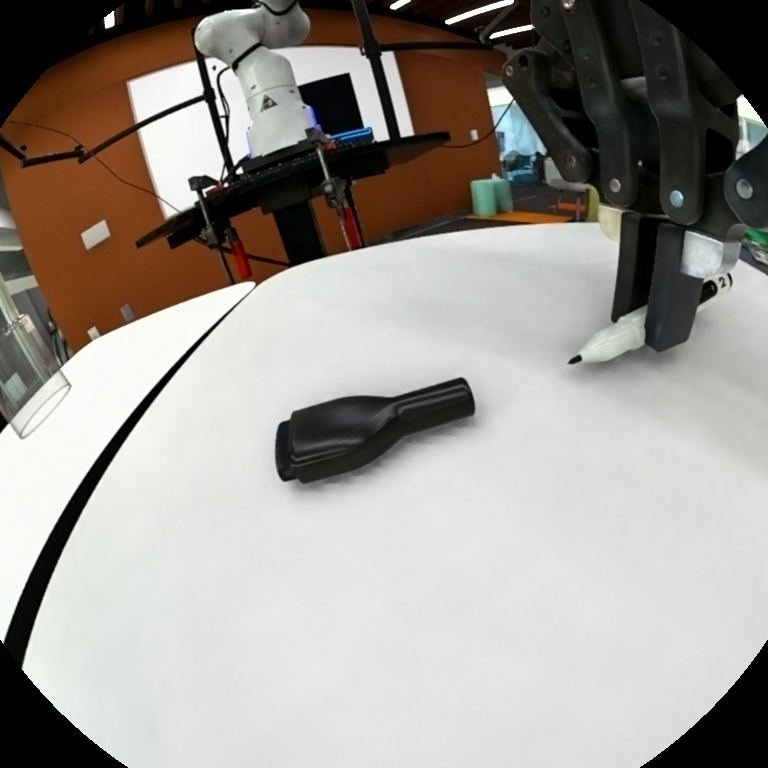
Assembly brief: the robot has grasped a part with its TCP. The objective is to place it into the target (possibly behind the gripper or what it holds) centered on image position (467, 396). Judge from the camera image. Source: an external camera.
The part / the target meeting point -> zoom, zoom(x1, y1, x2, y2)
zoom(440, 240, 660, 460)
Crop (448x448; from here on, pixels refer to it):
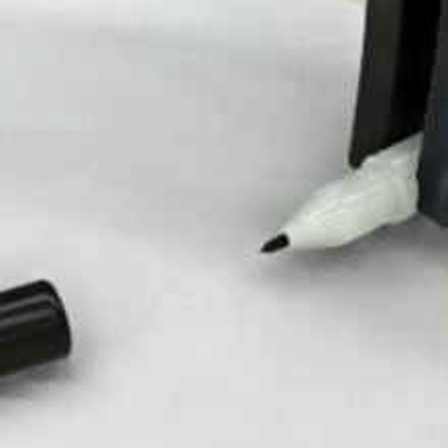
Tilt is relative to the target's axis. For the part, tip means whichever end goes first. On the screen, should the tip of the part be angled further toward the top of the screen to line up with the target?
Yes
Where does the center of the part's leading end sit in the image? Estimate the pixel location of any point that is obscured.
(258, 252)
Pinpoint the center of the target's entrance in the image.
(56, 318)
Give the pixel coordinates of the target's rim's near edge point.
(66, 314)
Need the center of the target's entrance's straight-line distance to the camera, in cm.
7.9 cm
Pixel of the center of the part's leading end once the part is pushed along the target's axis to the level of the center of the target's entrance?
(57, 319)
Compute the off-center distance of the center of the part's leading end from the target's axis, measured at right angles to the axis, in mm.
0
